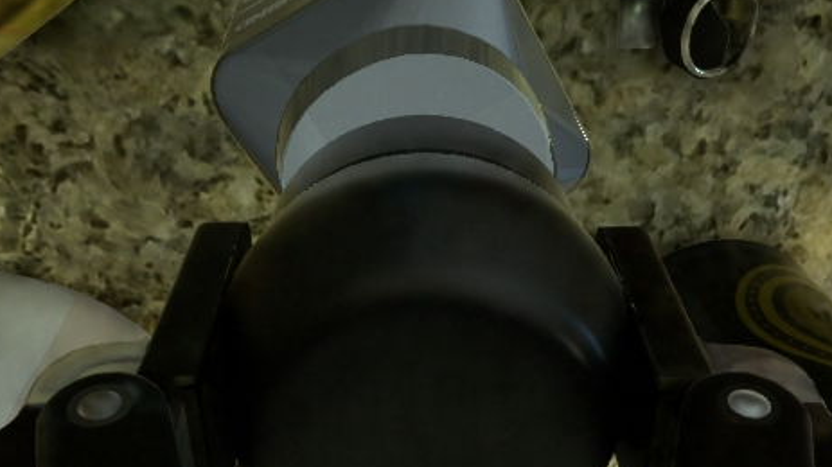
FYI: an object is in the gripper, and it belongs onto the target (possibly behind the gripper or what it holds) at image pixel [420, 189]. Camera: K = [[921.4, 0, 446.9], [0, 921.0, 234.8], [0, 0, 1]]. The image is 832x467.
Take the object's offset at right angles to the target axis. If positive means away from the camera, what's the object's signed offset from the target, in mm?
+10.2 mm
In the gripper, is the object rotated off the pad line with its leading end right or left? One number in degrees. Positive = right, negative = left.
-0.4
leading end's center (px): (423, 257)
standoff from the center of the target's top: 2.5 mm
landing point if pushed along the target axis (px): (422, 249)
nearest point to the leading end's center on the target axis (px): (422, 196)
